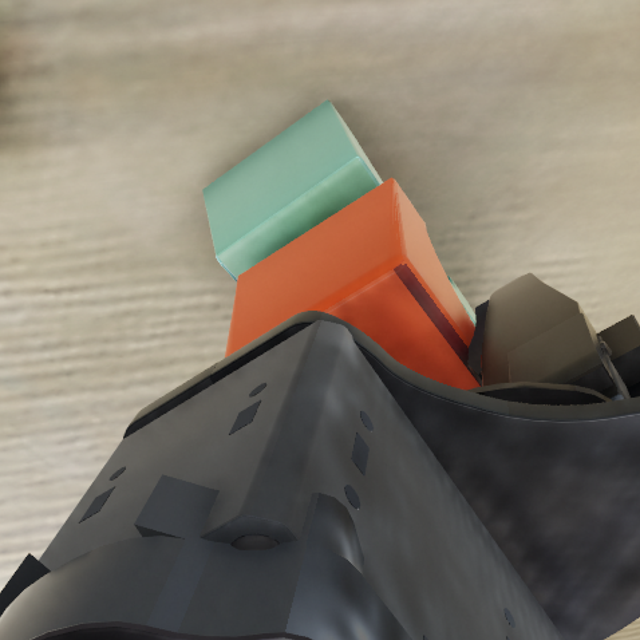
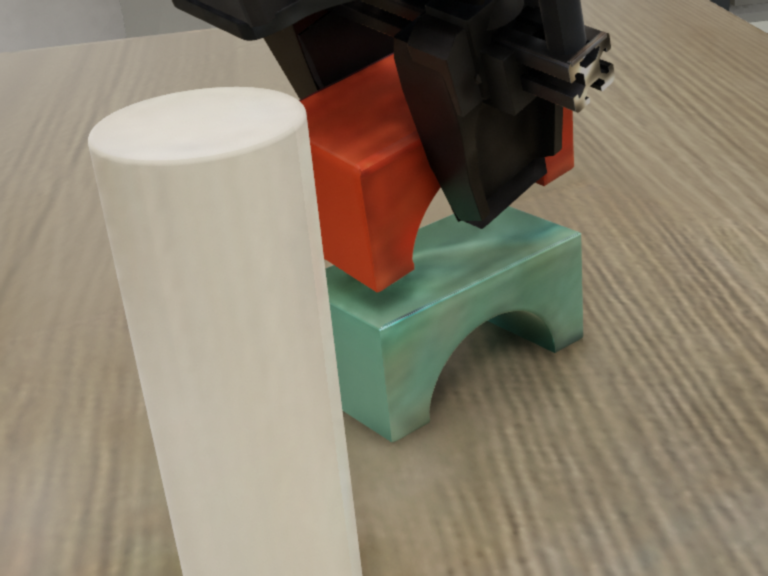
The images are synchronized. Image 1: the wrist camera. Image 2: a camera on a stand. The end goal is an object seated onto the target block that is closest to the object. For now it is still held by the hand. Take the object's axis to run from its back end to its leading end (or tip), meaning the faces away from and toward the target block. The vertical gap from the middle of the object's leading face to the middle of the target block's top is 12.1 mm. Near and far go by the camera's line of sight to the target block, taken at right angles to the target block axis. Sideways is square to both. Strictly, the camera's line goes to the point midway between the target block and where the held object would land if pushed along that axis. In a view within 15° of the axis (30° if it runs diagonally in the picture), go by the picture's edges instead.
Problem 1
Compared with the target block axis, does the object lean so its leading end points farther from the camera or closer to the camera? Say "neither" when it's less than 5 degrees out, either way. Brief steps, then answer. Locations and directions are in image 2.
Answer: If it were straight, the object would be seen about 67° from end-on
It's seen about 56° from end-on
Its back end leans 67 - 56 = 11° closer to the camera, so its leading end points farther from the camera
Answer: Farther

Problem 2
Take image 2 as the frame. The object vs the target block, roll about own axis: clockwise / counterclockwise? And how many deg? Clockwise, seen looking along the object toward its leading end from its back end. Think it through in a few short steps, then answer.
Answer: Across its leading end, its midline runs from (328, 263) to (524, 144)
Matched to the target block, that would run from (325, 261) to (527, 145)
So it's rolled about 2° counterclockwise
Answer: Counterclockwise, 2 degrees

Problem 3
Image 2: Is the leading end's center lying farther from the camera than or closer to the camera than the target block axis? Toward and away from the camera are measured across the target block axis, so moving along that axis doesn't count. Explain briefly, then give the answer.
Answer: Image 2: leading end at (431, 200), target block at (441, 255)
Image 1: leading end at (410, 352), target block at (376, 322)
Let g be the gap along the axis, d the offset away from image 2's camera, and s the offset to the right in image 2
s ≈ -1.2 mm
In image 2 it looks 12.3 mm out along the axis: 0.9 g + 0.44 d = 12.3
In image 1 it looks 3.4 mm across the axis (right is positive): 0.88 d - 0.47 s = 3.4
Solving: g = 12.1 mm, d = 3.2 mm
Answer: Farther

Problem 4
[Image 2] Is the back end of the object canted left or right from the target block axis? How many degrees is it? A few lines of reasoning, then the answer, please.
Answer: Leading end at (431, 200)
10 mm back along its center line: (428, 161)
If it were straight, that would be at (429, 157)
The difference has a component of 0.6 px left
At about 4.66 px/mm, that's 0.6 / 4.66 = 0.1 mm
Its back end leans asin(0.1 / 10) = 1° that way, so its leading end points right
Answer: Left, 1 degree

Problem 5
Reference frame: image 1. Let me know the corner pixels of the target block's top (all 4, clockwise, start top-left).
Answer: (212, 258), (360, 153), (513, 374), (388, 453)

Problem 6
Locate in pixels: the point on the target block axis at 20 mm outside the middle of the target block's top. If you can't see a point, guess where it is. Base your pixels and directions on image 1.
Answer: (404, 384)

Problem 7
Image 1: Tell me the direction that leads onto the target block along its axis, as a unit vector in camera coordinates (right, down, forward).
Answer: [-0.23, -0.59, 0.77]

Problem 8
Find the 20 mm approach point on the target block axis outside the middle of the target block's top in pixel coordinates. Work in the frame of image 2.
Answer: (435, 171)

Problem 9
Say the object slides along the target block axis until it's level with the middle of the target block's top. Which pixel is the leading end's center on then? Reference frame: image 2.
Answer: (435, 249)

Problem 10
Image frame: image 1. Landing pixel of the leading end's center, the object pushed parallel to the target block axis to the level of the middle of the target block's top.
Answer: (393, 316)

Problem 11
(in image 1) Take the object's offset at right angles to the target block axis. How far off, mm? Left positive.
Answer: -3.4 mm

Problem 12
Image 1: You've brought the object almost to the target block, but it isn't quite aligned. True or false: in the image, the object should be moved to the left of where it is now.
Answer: True
